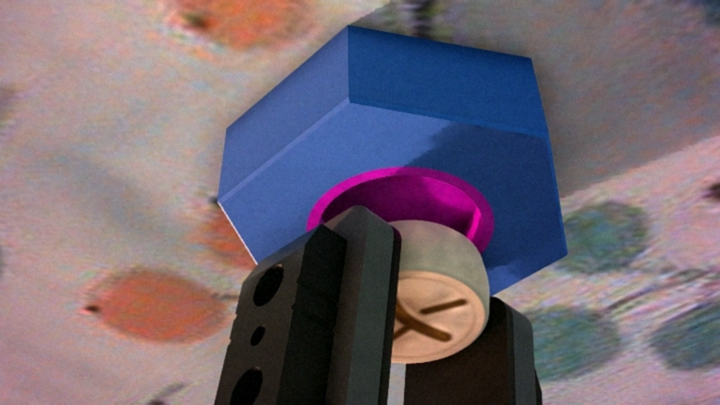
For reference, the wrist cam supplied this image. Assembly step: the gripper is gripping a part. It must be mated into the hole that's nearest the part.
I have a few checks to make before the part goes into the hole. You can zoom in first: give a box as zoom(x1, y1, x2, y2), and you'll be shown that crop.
zoom(240, 65, 580, 405)
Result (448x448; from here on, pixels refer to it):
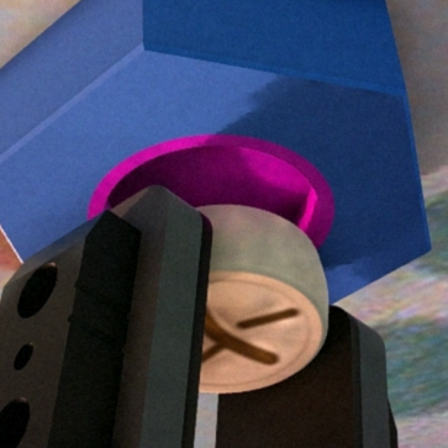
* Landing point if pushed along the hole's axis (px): x=219, y=250

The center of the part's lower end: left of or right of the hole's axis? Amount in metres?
0.001 m right

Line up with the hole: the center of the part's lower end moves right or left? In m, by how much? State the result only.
0.001 m left
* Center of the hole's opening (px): x=210, y=219

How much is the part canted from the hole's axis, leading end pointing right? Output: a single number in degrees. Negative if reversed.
+0.8

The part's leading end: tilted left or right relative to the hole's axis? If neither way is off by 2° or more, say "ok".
ok
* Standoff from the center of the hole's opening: 0.003 m

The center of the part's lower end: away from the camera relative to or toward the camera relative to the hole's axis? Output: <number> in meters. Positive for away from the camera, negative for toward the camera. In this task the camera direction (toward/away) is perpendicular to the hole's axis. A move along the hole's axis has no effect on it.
+0.006

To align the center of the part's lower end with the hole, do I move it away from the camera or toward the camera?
Toward
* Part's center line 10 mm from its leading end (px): x=224, y=335
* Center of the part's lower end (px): x=220, y=270
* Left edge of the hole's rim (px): x=103, y=226

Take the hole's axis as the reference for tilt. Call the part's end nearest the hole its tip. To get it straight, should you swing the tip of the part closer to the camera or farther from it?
closer

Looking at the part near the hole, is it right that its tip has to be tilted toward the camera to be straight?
Yes
